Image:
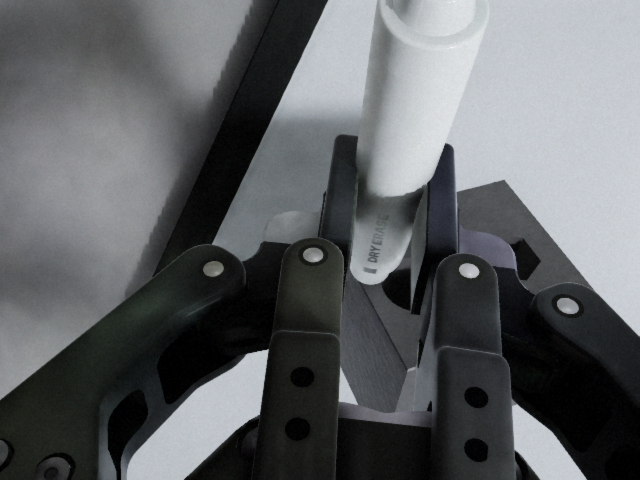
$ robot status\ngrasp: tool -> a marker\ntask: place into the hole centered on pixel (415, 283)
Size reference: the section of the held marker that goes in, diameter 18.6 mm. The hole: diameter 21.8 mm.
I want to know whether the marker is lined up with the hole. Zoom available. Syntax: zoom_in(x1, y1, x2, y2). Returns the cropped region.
zoom_in(210, 50, 500, 340)
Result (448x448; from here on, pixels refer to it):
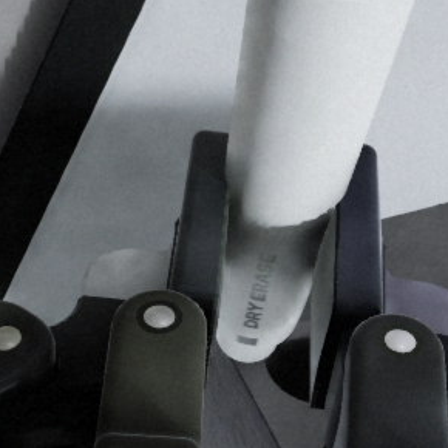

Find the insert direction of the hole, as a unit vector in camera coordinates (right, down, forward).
[-0.06, 0.66, 0.75]

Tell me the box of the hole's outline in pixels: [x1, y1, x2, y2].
[264, 320, 369, 404]

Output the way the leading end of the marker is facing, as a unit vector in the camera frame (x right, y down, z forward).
[-0.02, 0.41, 0.91]

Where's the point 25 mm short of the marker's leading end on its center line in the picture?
[259, 284]

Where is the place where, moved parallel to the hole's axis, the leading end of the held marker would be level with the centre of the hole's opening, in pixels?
[245, 340]

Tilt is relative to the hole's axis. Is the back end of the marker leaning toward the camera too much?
Yes

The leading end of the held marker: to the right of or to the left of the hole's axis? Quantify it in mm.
15.3 mm left

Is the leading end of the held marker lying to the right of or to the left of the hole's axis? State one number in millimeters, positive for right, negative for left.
-15.3

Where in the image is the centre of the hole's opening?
[316, 361]

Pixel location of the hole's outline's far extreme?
[324, 322]

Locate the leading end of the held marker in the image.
[247, 334]

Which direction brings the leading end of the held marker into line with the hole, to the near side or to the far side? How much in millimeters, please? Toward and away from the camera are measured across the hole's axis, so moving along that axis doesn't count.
1.0 mm to the near side

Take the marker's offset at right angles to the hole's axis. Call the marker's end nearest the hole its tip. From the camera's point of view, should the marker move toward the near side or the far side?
Toward the near side.
